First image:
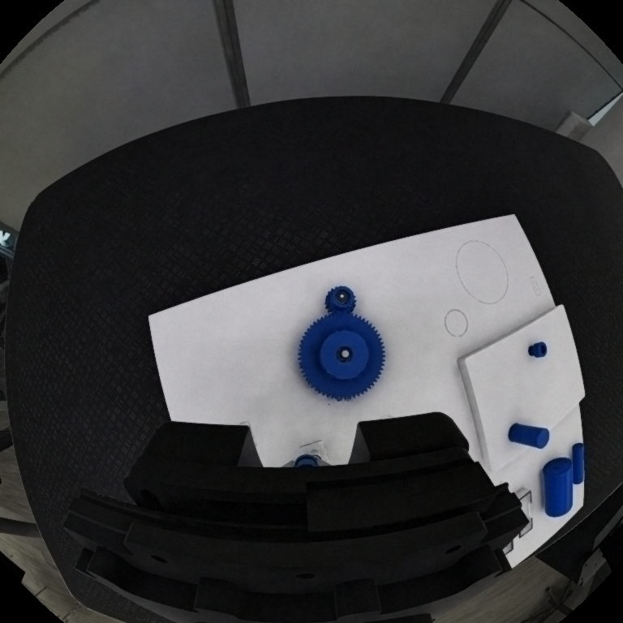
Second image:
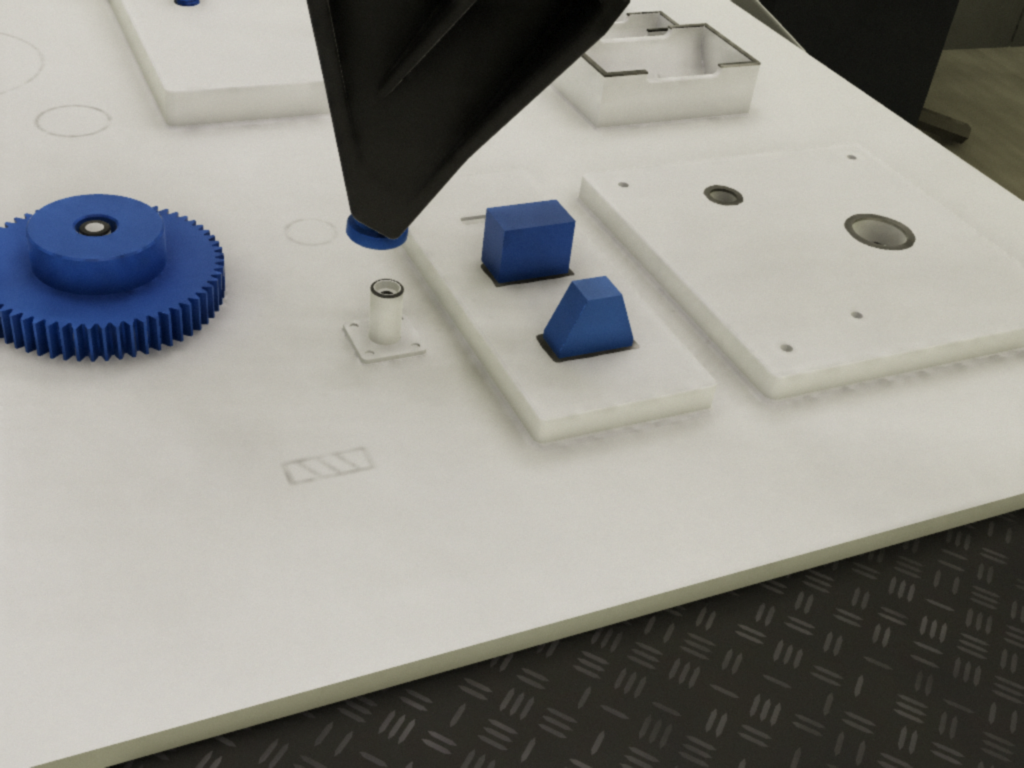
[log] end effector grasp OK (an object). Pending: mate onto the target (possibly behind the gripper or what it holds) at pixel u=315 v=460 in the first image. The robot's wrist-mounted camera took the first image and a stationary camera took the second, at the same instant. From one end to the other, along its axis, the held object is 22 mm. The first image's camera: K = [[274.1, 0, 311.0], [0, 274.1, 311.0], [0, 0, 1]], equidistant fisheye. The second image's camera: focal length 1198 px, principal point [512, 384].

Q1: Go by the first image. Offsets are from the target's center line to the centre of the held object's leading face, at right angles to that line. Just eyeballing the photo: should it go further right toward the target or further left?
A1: It should go further right.

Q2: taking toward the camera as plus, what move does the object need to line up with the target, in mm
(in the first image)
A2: -3.9 mm

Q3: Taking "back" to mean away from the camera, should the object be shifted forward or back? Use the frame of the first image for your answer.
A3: back

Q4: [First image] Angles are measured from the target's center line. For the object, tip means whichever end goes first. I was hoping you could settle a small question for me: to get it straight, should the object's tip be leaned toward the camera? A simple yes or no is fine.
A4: No

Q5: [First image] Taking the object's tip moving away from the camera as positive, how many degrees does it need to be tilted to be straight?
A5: 3°
